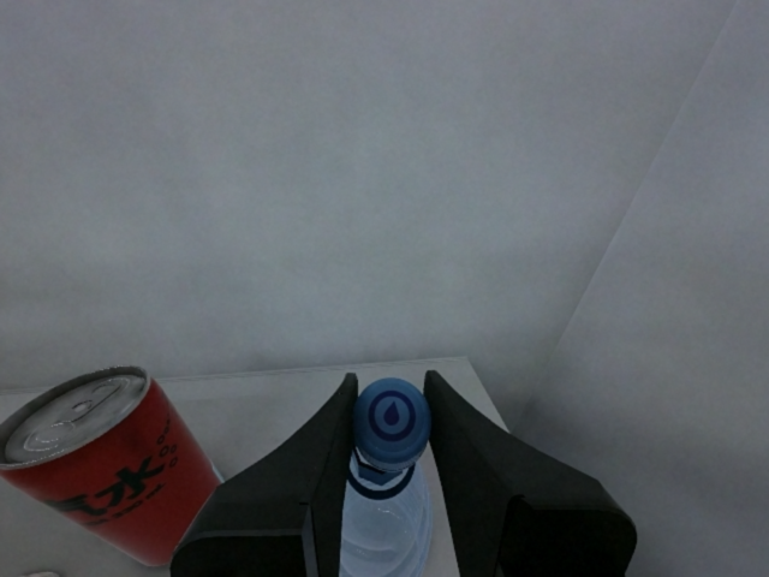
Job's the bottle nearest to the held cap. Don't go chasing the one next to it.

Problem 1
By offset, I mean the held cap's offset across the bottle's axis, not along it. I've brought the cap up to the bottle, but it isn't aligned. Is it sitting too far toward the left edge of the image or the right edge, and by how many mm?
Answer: The right edge, 4.4 mm

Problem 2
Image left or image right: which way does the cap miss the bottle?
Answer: Image right

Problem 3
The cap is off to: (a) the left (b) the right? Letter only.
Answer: b

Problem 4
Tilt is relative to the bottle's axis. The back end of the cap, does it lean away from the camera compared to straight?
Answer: No

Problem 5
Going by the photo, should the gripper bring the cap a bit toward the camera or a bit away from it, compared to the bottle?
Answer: A bit toward the camera, 2.3 mm.

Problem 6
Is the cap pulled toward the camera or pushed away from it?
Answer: pushed
